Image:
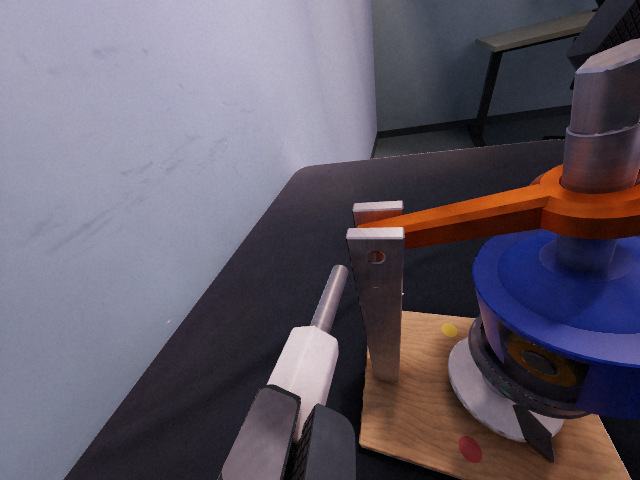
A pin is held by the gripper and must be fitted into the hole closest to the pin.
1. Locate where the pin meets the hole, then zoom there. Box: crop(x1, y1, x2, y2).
crop(310, 230, 430, 350)
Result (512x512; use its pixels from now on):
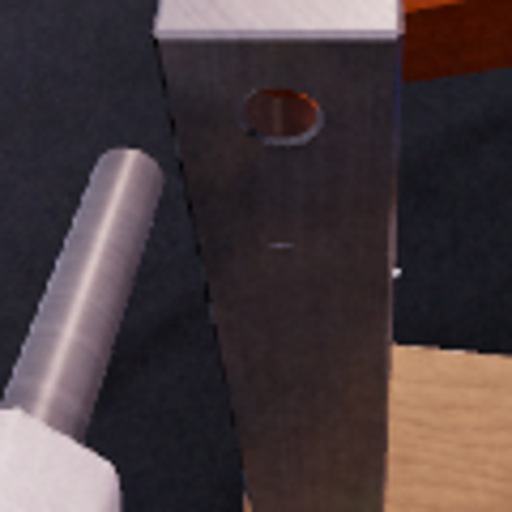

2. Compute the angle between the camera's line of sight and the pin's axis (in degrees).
46

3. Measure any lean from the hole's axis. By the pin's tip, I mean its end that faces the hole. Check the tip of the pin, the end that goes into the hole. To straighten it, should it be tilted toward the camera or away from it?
Toward the camera

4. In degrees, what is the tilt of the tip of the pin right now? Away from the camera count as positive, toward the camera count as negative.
+7°

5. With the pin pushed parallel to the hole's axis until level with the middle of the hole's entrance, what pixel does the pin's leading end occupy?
[146, 110]

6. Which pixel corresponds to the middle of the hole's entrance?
[278, 116]

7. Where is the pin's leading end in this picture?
[132, 167]

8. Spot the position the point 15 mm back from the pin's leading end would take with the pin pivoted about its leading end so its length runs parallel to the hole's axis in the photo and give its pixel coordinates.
[96, 320]

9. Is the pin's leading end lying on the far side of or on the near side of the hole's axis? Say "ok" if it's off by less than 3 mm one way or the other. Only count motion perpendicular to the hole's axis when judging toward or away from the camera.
ok

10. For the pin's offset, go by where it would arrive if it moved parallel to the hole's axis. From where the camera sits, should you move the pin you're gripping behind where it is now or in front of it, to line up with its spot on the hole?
In front

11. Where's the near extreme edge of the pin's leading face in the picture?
[135, 142]

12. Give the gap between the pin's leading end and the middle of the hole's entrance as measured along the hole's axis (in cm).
0.7

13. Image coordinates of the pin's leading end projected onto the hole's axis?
[272, 176]

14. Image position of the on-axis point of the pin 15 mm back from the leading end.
[84, 303]
